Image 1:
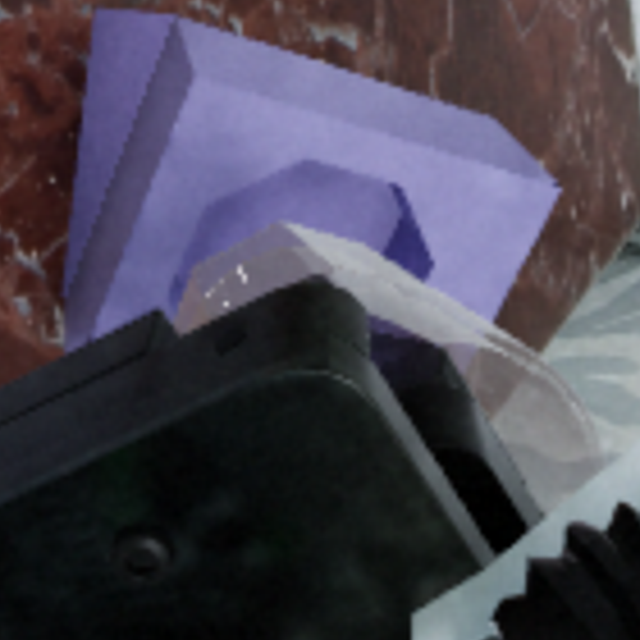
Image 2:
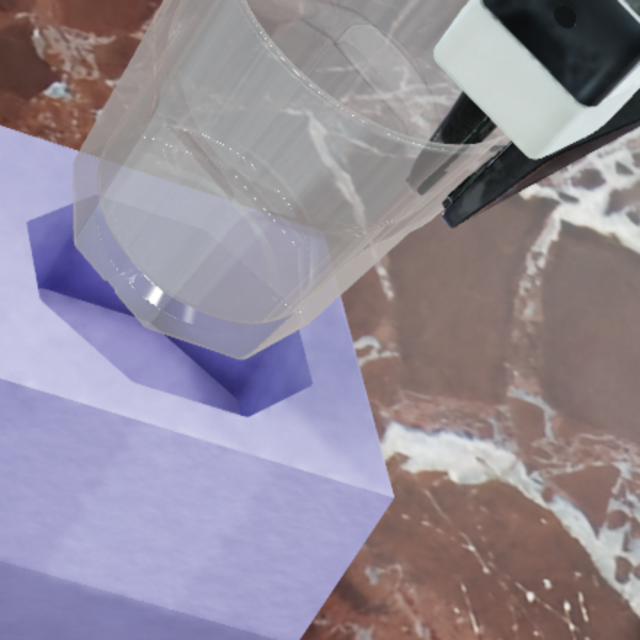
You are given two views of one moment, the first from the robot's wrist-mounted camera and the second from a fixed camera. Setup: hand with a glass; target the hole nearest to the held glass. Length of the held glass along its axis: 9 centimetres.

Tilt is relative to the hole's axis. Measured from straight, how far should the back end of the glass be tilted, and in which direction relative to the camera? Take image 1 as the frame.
10°, away from the camera

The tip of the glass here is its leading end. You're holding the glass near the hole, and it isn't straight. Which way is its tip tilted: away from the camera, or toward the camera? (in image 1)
away

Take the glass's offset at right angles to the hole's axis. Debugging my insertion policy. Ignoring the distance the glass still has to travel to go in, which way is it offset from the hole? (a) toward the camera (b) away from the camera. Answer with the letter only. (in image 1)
b

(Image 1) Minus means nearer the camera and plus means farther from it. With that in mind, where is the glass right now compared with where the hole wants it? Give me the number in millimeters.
+9 mm

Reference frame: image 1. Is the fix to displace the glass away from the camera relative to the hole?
No

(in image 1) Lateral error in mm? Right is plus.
-11 mm

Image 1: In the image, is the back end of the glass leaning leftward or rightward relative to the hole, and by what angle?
Rightward, 7°
